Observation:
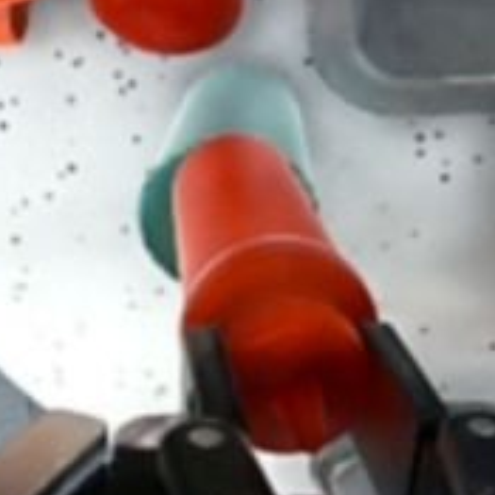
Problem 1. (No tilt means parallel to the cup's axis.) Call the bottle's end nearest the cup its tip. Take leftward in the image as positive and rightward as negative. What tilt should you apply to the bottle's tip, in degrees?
-10°
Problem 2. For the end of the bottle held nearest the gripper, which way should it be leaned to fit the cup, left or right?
left
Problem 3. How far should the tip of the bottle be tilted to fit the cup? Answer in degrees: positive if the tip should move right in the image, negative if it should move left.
+10°
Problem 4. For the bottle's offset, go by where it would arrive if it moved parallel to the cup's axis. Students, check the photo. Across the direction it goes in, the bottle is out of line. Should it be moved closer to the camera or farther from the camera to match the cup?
Farther
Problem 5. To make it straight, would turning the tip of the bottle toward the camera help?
Yes
